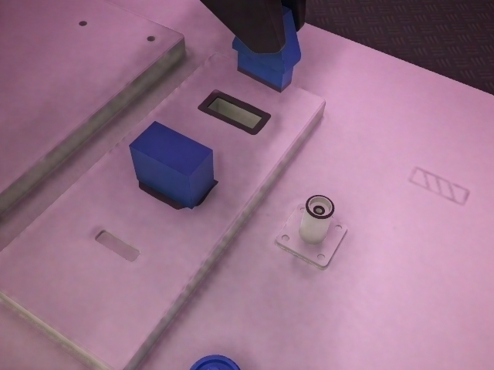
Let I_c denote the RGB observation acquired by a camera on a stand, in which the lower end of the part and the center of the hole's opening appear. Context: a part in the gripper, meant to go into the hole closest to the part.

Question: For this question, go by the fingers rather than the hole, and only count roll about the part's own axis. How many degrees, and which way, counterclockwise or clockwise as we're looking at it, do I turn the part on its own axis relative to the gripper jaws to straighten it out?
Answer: 5.4 degrees counterclockwise

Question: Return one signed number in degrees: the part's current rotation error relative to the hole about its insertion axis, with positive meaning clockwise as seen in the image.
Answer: 5.1

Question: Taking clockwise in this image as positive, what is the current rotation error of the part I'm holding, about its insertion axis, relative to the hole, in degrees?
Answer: +5.1°

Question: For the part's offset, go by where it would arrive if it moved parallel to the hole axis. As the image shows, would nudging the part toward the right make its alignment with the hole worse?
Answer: Yes

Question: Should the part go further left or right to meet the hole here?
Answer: left

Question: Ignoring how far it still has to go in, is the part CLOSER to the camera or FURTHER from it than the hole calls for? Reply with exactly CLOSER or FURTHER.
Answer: FURTHER

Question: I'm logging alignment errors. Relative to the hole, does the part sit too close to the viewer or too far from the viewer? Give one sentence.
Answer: It sits too far from the viewer.

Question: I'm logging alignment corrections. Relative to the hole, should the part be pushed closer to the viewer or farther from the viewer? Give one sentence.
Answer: It should be pushed closer to the viewer.
